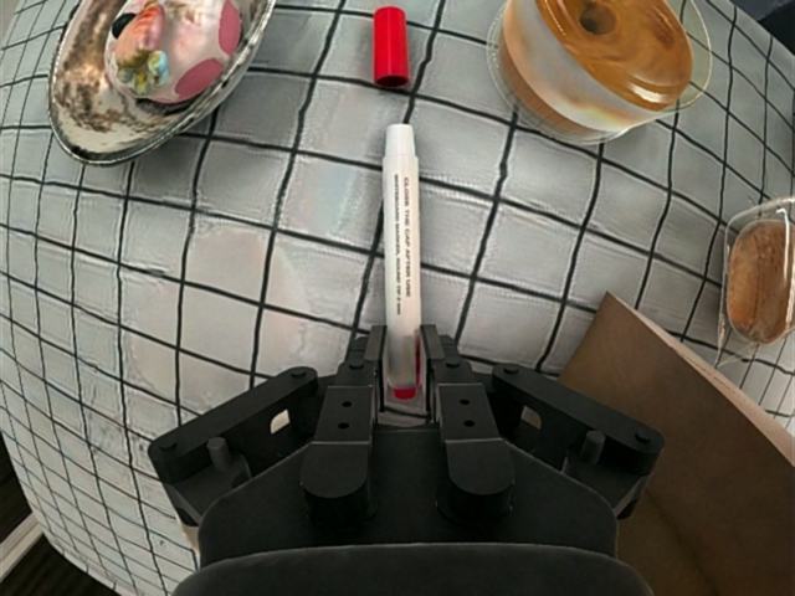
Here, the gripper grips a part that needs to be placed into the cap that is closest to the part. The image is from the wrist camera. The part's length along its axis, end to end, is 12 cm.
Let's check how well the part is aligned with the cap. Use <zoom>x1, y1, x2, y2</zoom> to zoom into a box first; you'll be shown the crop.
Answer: <zoom>280, 20, 500, 240</zoom>
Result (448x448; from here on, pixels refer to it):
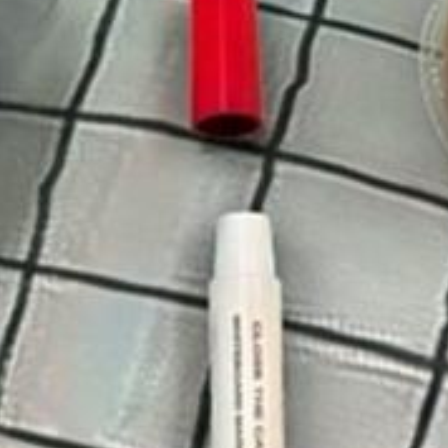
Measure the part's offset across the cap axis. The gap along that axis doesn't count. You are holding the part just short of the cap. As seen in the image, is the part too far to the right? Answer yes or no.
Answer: Yes
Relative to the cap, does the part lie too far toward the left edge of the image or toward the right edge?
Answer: It lies too far toward the right edge.
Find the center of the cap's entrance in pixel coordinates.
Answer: (227, 125)
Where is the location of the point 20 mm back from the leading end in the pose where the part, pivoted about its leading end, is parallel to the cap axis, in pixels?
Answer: (246, 310)
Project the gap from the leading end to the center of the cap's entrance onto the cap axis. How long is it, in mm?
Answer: 21.9 mm
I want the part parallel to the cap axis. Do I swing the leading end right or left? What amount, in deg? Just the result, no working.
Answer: 1 deg left
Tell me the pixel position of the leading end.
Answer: (243, 218)
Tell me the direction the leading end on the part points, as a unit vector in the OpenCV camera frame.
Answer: [-0.02, -0.99, -0.17]
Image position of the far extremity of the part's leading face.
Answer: (243, 226)
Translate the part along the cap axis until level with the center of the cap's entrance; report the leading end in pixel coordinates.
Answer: (240, 125)
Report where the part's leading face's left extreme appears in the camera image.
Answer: (216, 219)
